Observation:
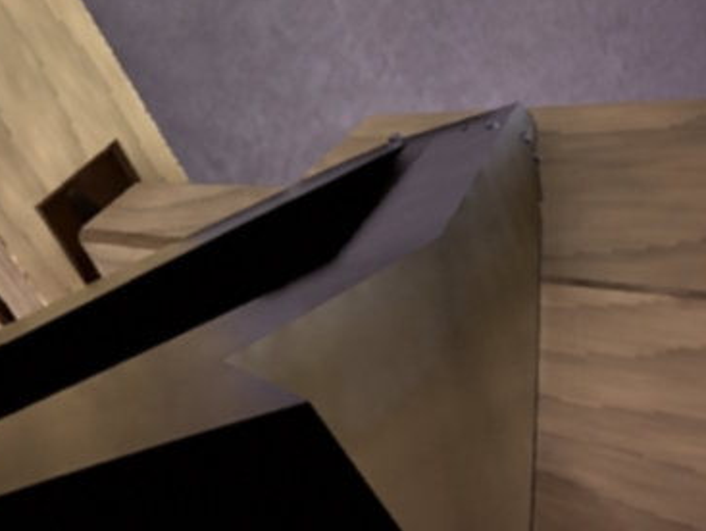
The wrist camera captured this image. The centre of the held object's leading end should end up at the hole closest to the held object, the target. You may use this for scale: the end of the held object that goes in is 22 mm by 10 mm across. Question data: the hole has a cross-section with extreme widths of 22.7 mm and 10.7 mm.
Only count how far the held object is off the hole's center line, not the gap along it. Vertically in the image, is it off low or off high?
Low

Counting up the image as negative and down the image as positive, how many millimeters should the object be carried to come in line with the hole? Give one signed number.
-2.2 mm

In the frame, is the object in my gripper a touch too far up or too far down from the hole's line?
down

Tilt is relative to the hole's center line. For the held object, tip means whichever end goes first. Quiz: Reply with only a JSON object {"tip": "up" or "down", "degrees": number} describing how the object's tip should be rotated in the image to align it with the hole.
{"tip": "up", "degrees": 2}

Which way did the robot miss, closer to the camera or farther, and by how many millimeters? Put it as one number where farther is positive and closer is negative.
+2.3 mm
